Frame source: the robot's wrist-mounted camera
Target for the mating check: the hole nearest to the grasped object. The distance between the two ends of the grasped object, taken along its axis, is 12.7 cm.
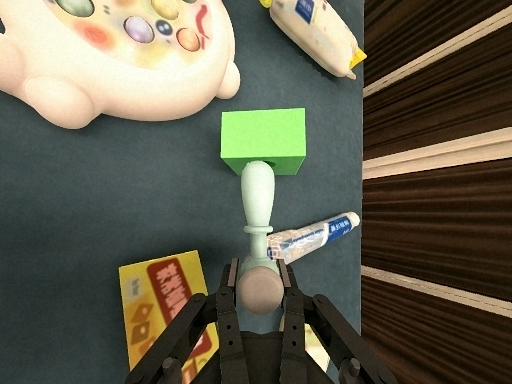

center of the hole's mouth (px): (261, 164)
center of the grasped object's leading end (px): (257, 161)
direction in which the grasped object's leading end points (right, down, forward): [-0.01, -0.99, 0.14]
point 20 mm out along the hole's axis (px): (261, 182)
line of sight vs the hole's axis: 75°
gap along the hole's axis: 2.2 mm
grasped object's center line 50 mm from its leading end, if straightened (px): (257, 212)
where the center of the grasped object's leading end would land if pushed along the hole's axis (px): (257, 159)

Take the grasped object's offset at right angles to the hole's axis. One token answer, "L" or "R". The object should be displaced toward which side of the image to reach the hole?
R

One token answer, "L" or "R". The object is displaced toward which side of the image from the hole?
L

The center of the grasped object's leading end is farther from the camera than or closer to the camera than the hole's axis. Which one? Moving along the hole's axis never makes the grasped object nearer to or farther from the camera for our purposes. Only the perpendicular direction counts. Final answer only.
closer

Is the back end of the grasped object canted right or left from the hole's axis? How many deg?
right, 1°
